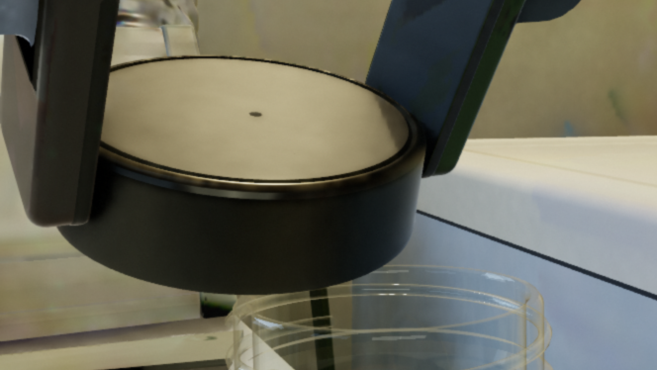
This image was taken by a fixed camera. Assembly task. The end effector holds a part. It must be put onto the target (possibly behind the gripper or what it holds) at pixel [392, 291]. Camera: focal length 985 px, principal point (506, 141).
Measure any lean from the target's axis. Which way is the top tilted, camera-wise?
Toward the camera.
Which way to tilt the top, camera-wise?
Away from the camera.
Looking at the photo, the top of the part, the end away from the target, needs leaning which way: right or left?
left
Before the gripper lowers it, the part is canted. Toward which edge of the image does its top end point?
Right
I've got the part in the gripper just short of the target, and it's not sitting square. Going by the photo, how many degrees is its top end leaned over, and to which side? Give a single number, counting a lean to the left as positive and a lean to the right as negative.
-6°
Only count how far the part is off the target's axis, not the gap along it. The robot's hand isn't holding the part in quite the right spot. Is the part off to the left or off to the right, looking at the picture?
It's off to the left.
